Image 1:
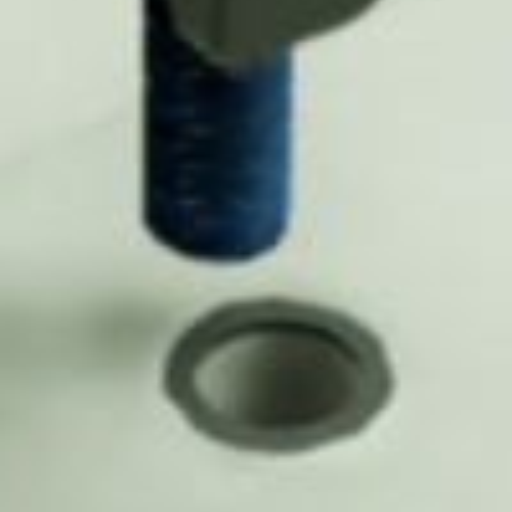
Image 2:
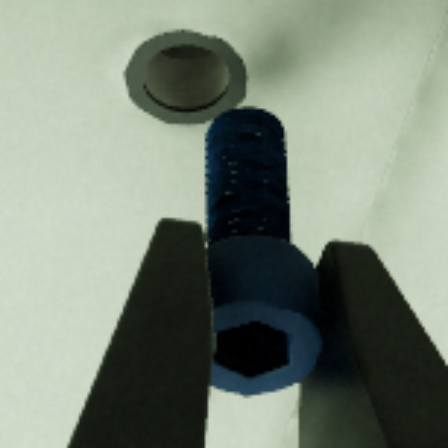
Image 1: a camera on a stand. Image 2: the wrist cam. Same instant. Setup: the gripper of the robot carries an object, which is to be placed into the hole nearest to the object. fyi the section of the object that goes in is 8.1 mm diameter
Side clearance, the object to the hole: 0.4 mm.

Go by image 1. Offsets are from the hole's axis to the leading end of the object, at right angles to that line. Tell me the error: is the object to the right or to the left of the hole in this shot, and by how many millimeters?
To the left, 3.4 millimeters
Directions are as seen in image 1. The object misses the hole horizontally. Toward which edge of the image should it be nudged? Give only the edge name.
right
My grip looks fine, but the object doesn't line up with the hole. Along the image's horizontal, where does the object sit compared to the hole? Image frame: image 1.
To the left of it.
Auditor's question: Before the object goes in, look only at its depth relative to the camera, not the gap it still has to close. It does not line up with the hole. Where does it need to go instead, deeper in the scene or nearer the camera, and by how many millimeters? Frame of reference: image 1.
Nearer the camera, 5.3 mm
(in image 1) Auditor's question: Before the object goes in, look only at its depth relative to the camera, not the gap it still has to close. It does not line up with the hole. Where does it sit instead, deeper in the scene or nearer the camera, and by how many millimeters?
Deeper in the scene, 5.3 mm
